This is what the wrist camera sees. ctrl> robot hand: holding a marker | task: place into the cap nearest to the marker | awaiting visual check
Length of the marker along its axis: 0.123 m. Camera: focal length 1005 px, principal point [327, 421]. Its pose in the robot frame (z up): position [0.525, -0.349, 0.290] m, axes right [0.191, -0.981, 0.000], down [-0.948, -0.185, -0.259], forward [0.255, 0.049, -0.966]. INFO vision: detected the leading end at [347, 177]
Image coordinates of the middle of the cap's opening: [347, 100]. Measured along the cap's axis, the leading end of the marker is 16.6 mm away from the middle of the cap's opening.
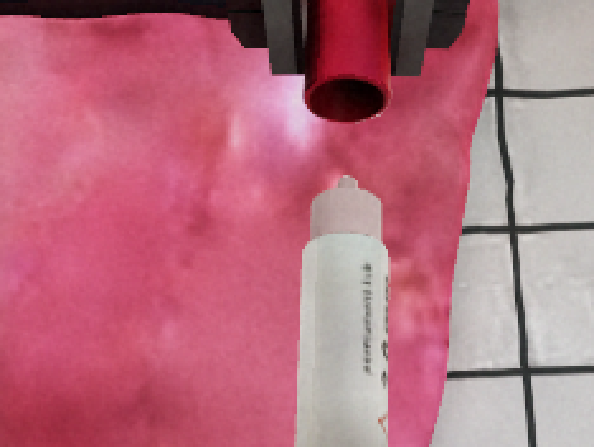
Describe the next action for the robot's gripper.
Tilt the marker's rear end 4° away from the viewer, pivoting on its leading end. Move the marker 1.7 mm away from the viewer. Then push it straight in.

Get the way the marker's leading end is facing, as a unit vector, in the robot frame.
[0.98, 0.17, -0.07]

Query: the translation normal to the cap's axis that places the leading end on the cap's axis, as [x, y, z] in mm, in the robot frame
[0.0, 0.0, -1.7]

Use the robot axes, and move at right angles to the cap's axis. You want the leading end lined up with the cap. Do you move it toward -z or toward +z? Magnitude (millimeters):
-z, 1.7 mm

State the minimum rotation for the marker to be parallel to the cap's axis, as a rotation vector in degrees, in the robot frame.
[1, -4, 1]

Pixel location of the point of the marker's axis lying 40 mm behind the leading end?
[343, 385]

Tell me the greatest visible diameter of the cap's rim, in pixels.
75 px

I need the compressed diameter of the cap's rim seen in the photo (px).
42 px

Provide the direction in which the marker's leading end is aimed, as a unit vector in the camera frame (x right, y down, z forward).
[0.02, -0.94, 0.33]

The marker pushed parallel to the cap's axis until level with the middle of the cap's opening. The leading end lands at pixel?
[347, 95]
